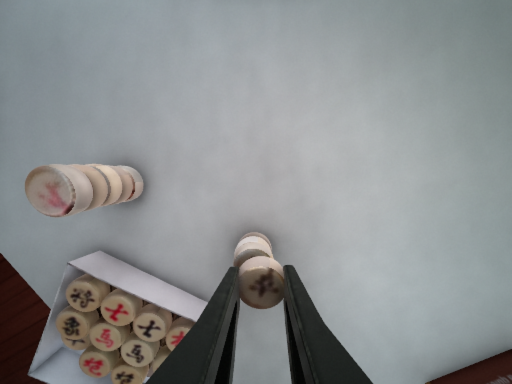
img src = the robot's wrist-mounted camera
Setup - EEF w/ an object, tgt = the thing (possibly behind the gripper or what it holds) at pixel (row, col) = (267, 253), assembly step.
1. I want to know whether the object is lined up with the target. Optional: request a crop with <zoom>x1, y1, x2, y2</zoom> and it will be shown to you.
<zoom>230, 210, 330, 310</zoom>
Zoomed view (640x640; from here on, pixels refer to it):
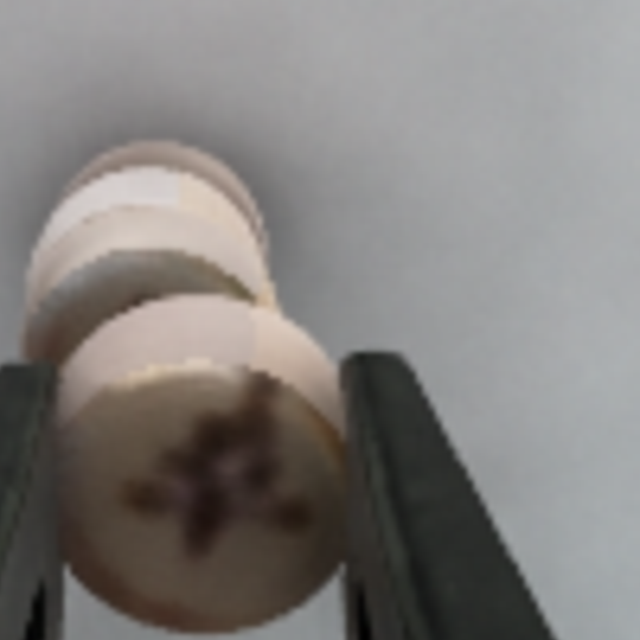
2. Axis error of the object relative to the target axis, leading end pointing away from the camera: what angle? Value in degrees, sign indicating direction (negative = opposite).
-2
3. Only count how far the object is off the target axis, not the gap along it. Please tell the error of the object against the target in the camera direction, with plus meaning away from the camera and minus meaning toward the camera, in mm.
-3.0 mm
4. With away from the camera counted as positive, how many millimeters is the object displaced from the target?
-3.0 mm
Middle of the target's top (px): (149, 369)
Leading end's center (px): (201, 421)
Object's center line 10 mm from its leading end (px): (200, 507)
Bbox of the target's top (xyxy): [19, 248, 280, 486]
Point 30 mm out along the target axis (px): (132, 619)
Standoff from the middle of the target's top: 11.8 mm
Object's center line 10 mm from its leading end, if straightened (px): (201, 502)
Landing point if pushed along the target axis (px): (200, 343)
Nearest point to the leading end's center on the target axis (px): (144, 449)
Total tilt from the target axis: 2°
